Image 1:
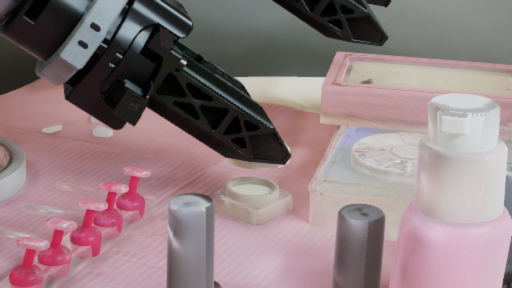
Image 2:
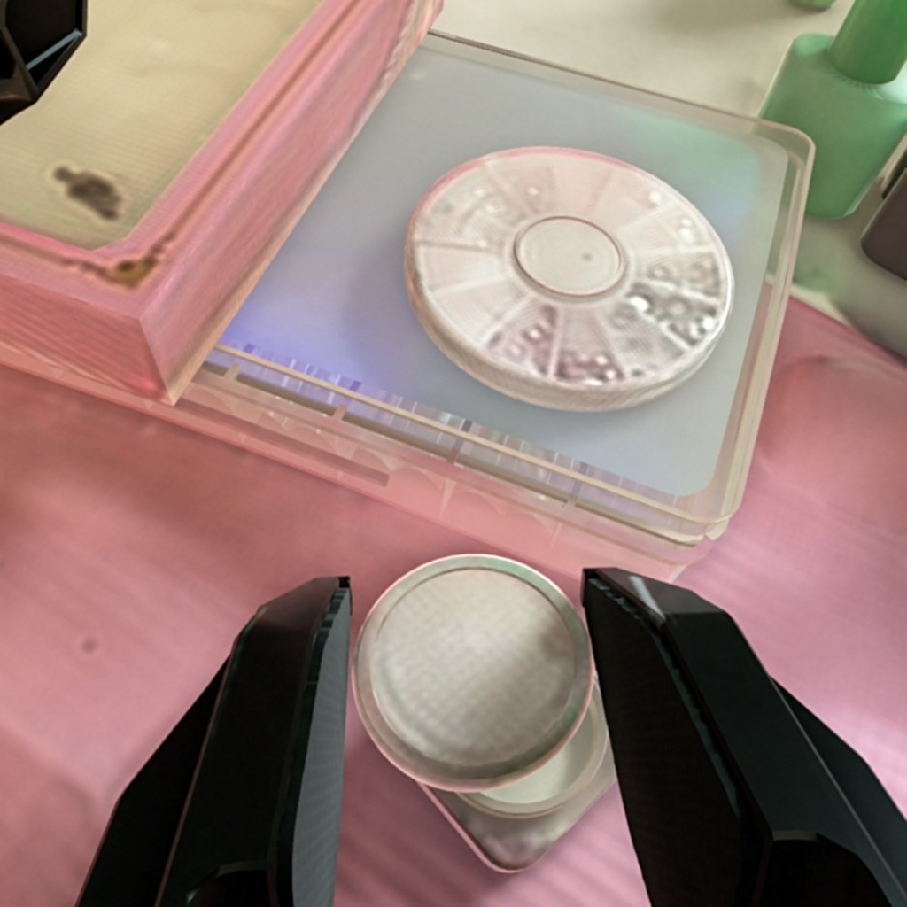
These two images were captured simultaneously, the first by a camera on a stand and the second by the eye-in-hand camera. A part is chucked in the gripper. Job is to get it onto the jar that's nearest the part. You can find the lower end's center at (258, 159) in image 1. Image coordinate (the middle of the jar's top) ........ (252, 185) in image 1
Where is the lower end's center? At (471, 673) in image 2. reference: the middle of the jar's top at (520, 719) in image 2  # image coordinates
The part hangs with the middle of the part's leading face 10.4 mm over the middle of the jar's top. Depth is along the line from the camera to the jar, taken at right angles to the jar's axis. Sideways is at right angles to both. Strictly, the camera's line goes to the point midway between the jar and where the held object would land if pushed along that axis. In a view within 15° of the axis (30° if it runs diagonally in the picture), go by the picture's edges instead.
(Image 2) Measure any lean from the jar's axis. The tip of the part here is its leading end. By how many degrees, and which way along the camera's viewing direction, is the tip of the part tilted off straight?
2° away from the camera

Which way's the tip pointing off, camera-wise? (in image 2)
Away from the camera.

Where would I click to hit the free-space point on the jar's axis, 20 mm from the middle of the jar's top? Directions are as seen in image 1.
(254, 146)

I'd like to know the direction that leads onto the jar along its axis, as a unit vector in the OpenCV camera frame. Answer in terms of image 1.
[-0.03, 0.94, 0.34]

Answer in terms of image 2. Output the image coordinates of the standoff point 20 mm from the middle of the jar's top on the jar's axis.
(544, 682)

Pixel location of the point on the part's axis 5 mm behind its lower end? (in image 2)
(474, 663)

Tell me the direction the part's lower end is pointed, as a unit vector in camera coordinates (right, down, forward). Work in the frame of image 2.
[-0.04, 0.51, 0.86]

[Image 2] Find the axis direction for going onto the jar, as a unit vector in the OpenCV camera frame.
[-0.08, 0.52, 0.85]

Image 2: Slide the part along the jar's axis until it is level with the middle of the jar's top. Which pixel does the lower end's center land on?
(464, 693)

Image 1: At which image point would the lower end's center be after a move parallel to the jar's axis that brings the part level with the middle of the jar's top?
(257, 179)

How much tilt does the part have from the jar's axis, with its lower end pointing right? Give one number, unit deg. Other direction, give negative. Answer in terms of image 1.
1
